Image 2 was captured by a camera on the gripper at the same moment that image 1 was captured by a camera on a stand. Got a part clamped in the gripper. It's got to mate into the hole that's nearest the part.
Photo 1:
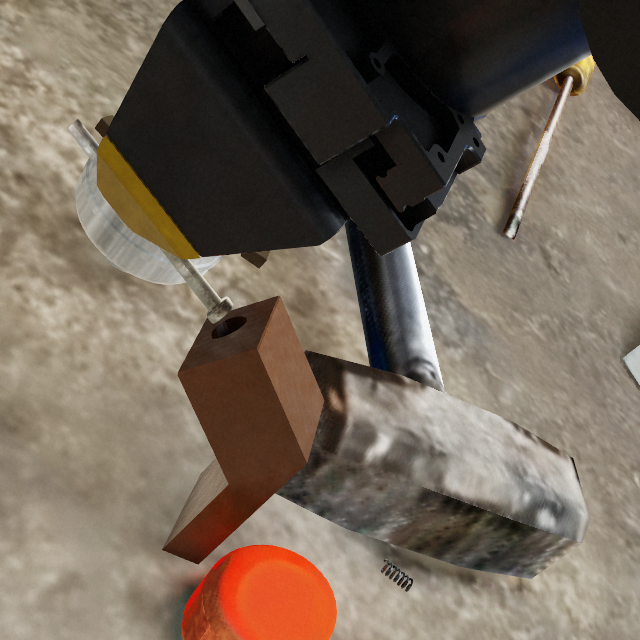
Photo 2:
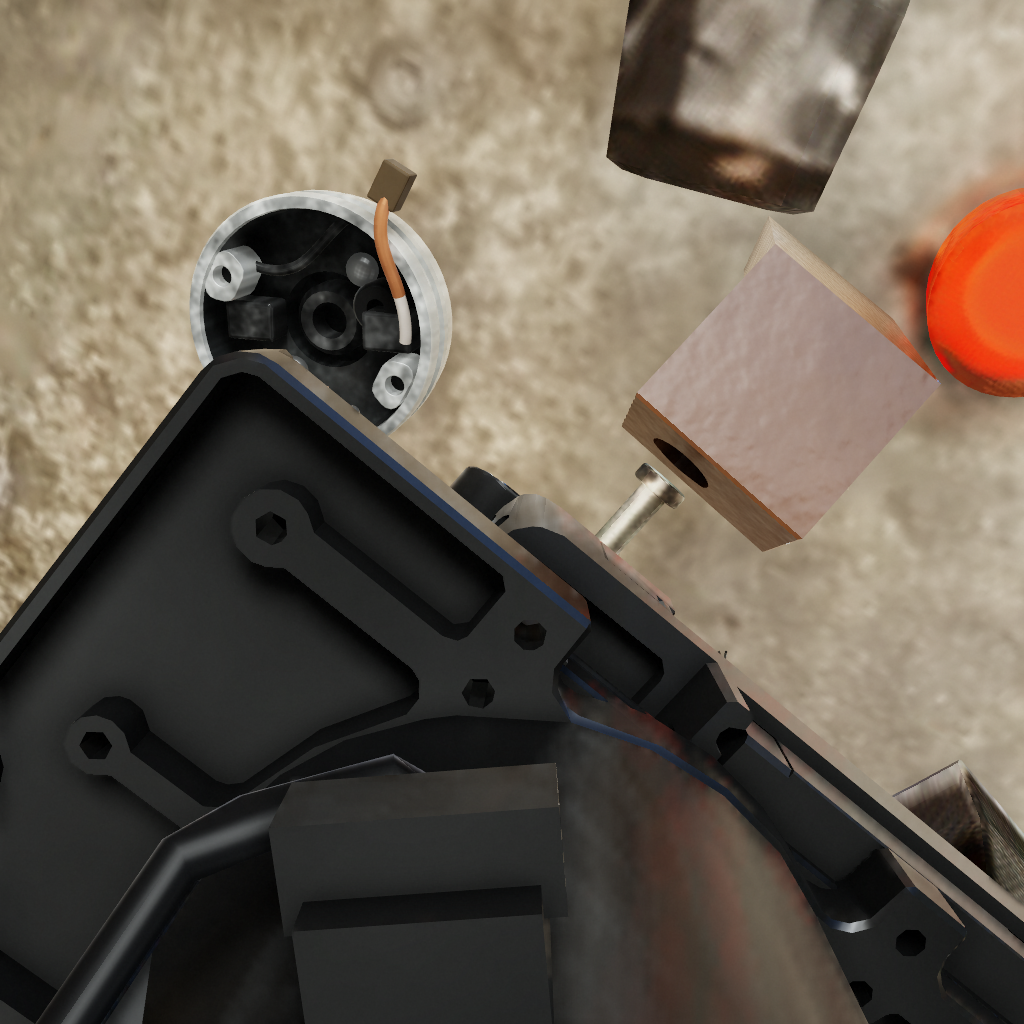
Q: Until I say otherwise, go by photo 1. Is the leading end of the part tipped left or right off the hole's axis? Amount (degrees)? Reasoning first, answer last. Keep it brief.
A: Leading end at [223, 313]
50 mm back along its center line: [107, 166]
If it were straight, that would be at [148, 144]
The difference has a component of 46.9 px left
At about 3.87 px/mm, that's 46.9 / 3.87 = 12.1 mm
Its tail end leans asin(12.1 / 50) = 14° that way, so its leading end points right
Answer: right, 14°
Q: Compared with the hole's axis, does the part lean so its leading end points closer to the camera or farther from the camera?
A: closer
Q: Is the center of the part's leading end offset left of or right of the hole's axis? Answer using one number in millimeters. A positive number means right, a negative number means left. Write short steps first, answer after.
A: Leading end at [223, 313], hole at [229, 326]
Gap along the axis ≈ 4.1 mm
Pushed straight in, it lands at [229, 326]
Its miss has a component of 0.3 px right
Scale that way ≈ 3.67 px/mm
Offset = 0.3 / 3.67 = 0.1 mm
Answer: 0.1
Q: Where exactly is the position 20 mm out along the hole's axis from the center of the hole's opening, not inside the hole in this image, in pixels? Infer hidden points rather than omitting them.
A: [200, 261]
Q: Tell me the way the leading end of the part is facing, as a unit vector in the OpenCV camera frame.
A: [0.59, 0.77, 0.27]
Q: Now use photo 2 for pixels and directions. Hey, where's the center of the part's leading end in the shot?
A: [665, 479]
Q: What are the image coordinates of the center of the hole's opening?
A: [681, 462]
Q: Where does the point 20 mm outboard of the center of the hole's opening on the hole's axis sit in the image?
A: [604, 545]
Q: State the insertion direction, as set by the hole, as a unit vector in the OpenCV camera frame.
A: [0.68, -0.73, 0.09]
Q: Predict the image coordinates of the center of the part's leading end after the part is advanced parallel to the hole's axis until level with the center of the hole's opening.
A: [681, 462]
